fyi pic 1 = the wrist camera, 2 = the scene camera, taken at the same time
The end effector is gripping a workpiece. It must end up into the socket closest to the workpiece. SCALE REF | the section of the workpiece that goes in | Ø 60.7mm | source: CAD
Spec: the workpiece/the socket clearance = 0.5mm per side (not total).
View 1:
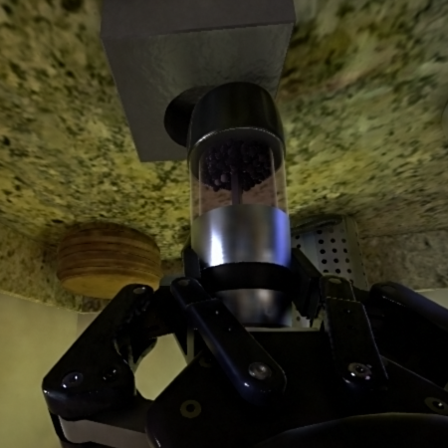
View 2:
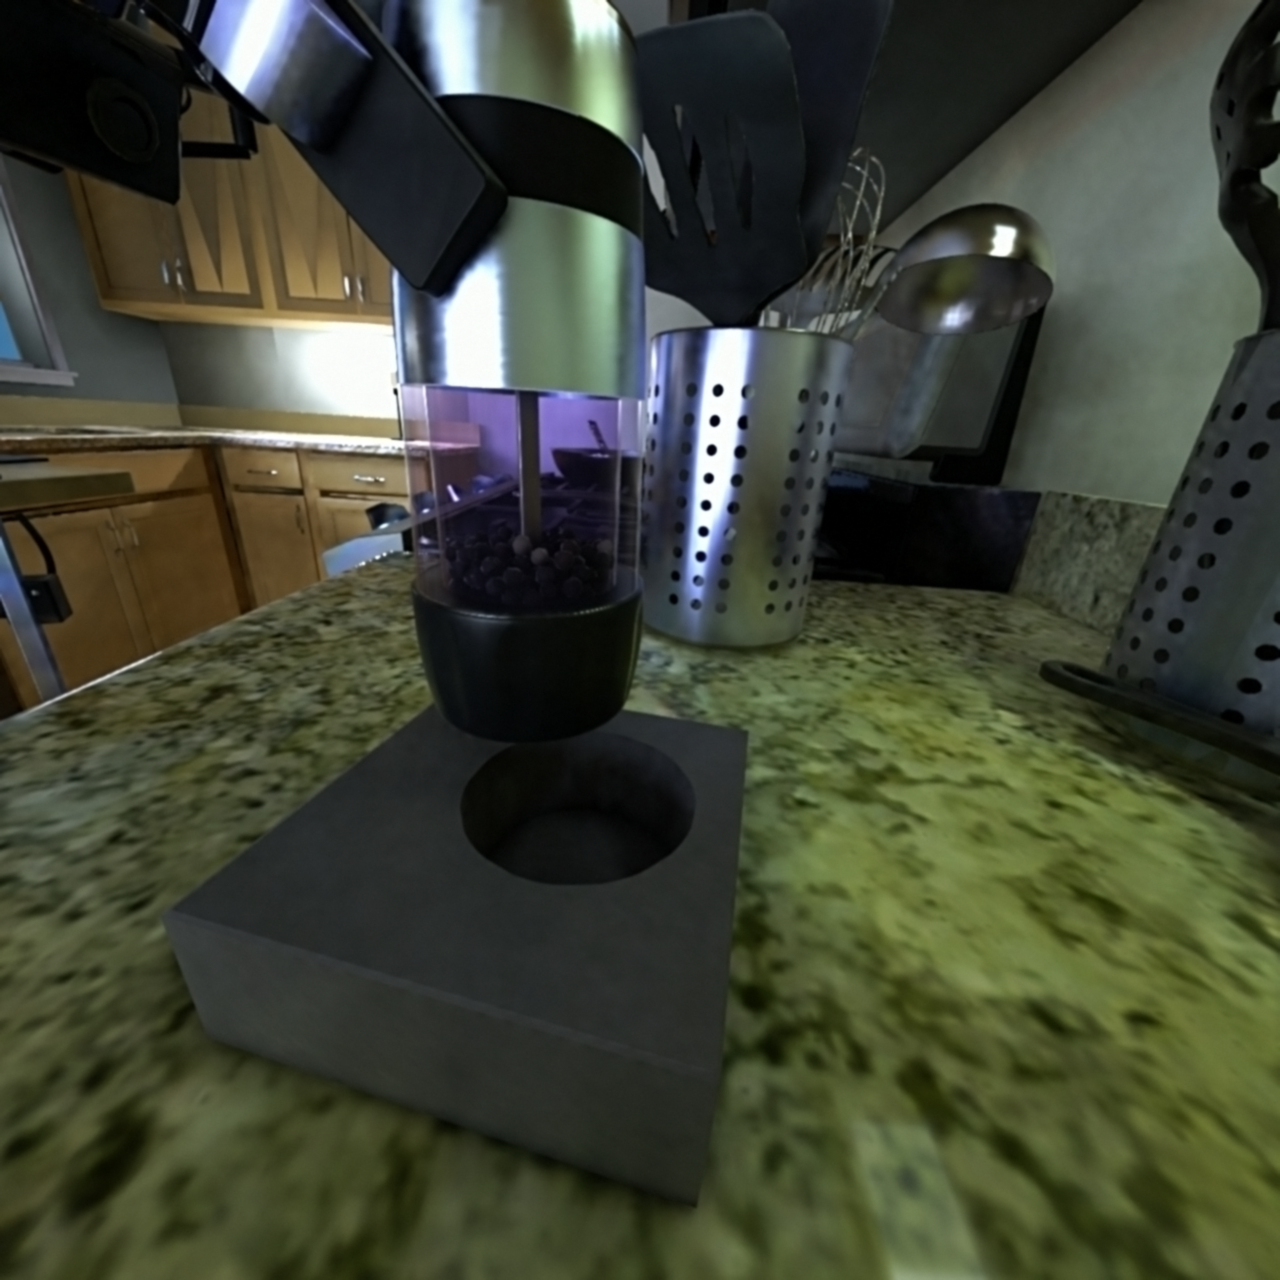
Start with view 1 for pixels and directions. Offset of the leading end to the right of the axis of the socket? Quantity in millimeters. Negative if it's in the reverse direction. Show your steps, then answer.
Leading end at (232, 116), socket at (205, 121)
Gap along the axis ≈ 17.1 mm
Pushed straight in, it lands at (231, 96)
Its miss has a component of 27.6 px to the right
Scale that way ≈ 1.43 px/mm
Offset = 27.6 / 1.43 = 19.3 mm
Answer: 19.3

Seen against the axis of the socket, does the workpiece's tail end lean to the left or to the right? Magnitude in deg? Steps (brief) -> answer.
Leading end at (232, 116)
50 mm back along its center line: (236, 182)
If it were straight, that would be at (237, 182)
The difference has a component of 1.4 px to the left
At about 1.68 px/mm, that's 1.4 / 1.68 = 0.8 mm
Its tail end leans asin(0.8 / 50) = 1° that way, so its leading end points to the right
Answer: left, 1 degree

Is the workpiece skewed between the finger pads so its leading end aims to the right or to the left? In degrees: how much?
right, 1 degree

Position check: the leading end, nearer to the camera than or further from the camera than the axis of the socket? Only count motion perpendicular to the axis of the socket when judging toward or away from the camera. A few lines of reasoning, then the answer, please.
View 1: leading end at (232, 116), socket at (205, 121)
View 2: leading end at (535, 694), socket at (581, 792)
Let g be the gap along the axis, d the offset away from view 1's camera, and s the offset to the right in view 1
s ≈ 19.3 mm
In view 1 it looks -1.5 mm out along the axis: 0.72 g + 0.69 d - 0.04 s = -1.5
In view 2 it looks -14.0 mm across the axis (right is positive): 0.97 d + 0.24 s = -14.0
Solving: g = 17.4 mm, d = -19.2 mm
Answer: nearer
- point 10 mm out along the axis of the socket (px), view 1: (205, 132)
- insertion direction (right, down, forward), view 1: [-0.01, -0.96, 0.29]
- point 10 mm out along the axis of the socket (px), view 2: (581, 761)
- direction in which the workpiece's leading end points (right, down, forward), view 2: [-0.05, 0.92, 0.39]
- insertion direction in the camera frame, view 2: [-0.06, 0.93, 0.37]
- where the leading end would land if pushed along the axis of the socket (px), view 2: (536, 743)

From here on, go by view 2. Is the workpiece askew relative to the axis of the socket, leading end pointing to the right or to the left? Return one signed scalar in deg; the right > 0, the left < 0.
0

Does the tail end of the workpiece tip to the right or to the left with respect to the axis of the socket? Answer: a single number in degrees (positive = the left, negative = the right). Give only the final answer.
0
